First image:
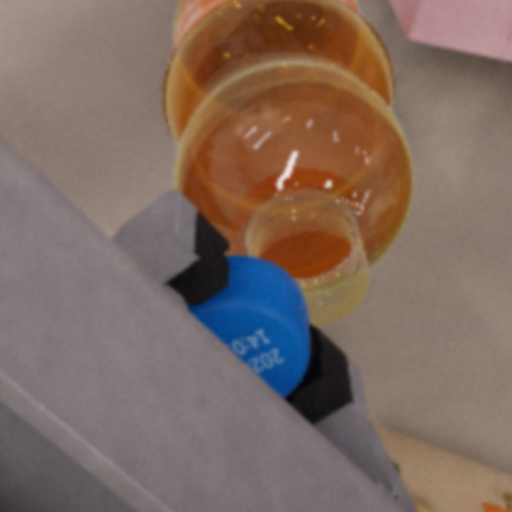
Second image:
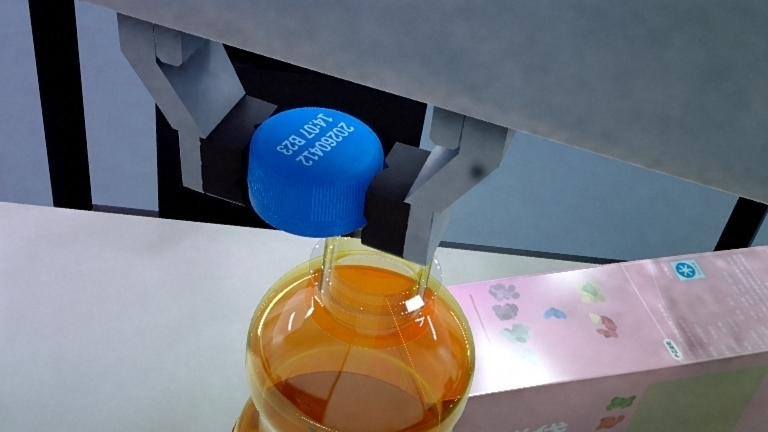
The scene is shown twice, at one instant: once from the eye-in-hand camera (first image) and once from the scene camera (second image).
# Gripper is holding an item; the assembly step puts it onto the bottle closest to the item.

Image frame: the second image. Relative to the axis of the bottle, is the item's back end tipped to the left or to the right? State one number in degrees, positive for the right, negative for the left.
-1
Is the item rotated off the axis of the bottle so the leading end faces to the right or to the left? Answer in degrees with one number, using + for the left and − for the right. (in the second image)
-1
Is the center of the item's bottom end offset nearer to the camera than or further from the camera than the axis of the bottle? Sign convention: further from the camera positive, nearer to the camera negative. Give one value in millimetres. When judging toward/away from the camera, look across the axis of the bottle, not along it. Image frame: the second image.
-5
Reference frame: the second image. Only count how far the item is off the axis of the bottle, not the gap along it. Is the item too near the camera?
Yes
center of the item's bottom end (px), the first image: (235, 312)
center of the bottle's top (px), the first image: (307, 264)
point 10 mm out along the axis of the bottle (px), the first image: (312, 292)
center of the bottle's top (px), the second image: (377, 258)
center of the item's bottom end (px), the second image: (314, 195)
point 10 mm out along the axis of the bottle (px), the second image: (382, 226)
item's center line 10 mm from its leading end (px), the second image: (317, 159)
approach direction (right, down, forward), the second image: [-0.13, 0.75, 0.65]
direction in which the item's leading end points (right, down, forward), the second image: [-0.11, 0.75, 0.66]
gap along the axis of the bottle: 21 mm
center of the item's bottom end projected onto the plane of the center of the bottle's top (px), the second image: (306, 265)
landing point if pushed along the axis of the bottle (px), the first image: (231, 250)
